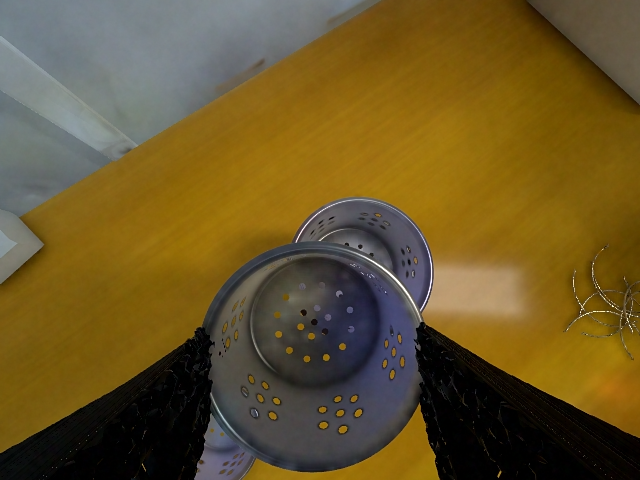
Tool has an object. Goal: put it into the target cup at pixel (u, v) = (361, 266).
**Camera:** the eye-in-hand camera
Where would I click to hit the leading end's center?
(314, 321)
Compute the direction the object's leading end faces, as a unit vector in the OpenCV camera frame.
[-0.02, -0.01, 1.00]
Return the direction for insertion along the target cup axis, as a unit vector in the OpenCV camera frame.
[-0.02, 0.17, 0.99]
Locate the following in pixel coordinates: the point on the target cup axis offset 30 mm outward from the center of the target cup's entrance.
(374, 261)
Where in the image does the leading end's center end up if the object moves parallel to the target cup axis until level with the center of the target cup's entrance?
(314, 319)
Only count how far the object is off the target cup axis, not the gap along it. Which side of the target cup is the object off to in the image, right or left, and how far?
Left, 23.3 mm
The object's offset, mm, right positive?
-23.3 mm
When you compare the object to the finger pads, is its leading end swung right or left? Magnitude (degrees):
0 degrees
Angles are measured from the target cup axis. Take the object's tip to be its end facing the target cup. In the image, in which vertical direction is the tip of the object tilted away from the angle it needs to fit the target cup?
Up
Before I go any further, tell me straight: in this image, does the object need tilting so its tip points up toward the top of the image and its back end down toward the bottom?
No
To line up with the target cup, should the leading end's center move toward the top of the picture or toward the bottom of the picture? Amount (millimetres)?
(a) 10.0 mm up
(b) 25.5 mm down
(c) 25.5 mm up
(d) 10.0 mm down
c
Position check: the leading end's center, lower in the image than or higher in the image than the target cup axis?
lower
